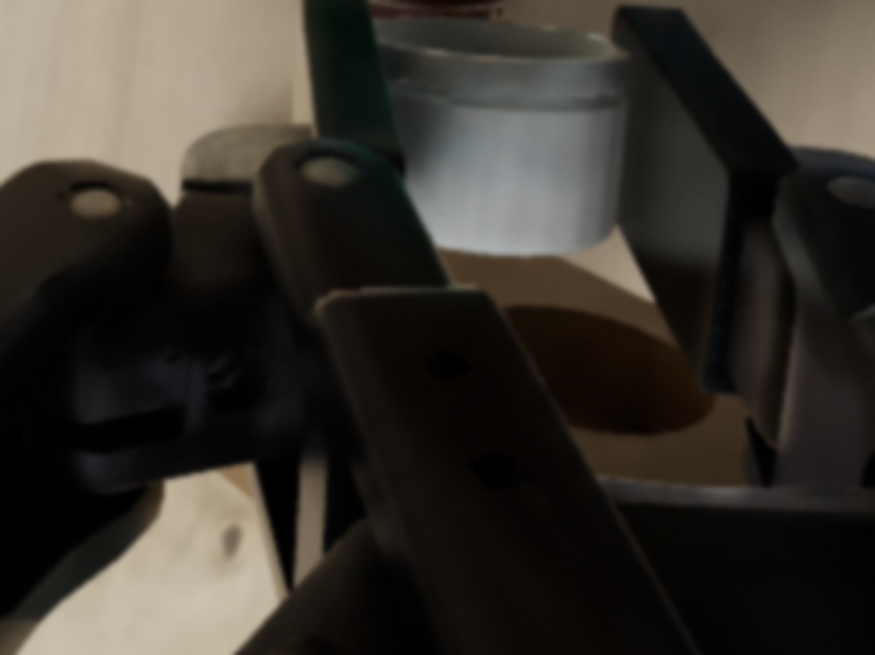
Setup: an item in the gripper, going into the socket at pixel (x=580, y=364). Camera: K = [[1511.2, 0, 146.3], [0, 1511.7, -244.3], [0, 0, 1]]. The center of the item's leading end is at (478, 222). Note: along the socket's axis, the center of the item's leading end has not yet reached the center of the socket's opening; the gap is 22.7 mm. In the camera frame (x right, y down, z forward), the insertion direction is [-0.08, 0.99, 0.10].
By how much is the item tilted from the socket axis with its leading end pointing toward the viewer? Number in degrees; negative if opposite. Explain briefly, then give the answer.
If it were straight, the item would be seen about 69° from end-on
It's seen about 76° from end-on
Its tail end leans 76 - 69 = 7° away from the viewer, so its leading end points toward the viewer
Final answer: 7
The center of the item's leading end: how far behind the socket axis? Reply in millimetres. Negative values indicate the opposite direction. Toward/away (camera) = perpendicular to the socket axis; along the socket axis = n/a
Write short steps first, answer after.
Leading end at (478, 222), socket at (580, 364)
Gap along the axis ≈ 22.7 mm
Pushed straight in, it lands at (458, 424)
Its miss has a component of 84.0 px toward the viewer
Scale that way ≈ 4.22 px/mm
Offset = 84.0 / 4.22 = 19.9 mm
Final answer: -19.9
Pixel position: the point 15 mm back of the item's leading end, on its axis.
(485, 80)
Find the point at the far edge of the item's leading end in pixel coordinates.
(487, 191)
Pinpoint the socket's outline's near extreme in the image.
(578, 428)
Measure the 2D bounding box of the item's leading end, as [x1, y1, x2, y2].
[348, 188, 615, 262]
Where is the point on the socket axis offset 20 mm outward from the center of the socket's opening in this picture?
(598, 202)
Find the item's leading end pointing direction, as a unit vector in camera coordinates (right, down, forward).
[-0.05, 1.00, -0.03]
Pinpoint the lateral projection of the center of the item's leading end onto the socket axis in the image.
(601, 180)
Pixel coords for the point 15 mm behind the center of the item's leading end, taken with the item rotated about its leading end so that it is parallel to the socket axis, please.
(493, 85)
